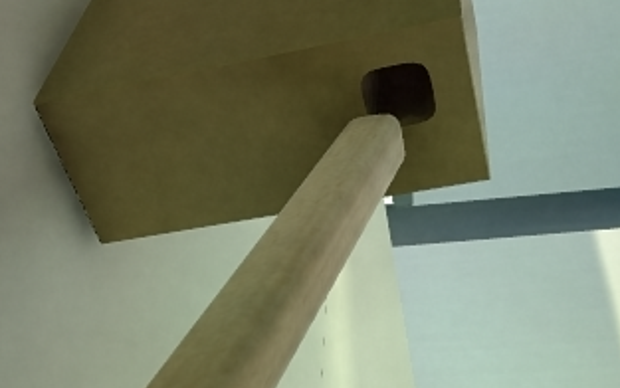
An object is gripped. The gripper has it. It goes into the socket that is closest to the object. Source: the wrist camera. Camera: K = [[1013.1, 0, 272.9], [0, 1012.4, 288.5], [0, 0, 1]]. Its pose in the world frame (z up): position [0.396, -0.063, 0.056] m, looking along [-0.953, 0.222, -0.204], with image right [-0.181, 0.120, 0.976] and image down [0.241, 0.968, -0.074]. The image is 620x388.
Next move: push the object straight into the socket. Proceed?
No. Swing the object's tail end 10 degrees right and 14 degrees farther from the camera, pivoting on its leading end. Move the object 2.7 mm right and 4.9 mm closer to the camera. Then guide it straight in.

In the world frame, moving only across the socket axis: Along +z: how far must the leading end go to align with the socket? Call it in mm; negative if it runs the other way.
3.4

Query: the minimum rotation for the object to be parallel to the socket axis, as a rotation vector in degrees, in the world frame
[4, -7, 15]

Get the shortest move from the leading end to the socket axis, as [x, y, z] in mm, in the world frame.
[2.0, -4.0, 3.4]

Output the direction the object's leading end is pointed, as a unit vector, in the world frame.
[-0.97, -0.19, 0.14]

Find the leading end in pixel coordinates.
(376, 140)

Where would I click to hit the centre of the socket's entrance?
(398, 96)

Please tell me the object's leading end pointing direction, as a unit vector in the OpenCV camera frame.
[0.29, -0.43, 0.86]

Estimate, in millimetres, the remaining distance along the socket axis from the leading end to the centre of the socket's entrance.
3.6 mm

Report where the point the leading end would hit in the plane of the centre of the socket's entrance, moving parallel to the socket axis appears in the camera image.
(377, 126)
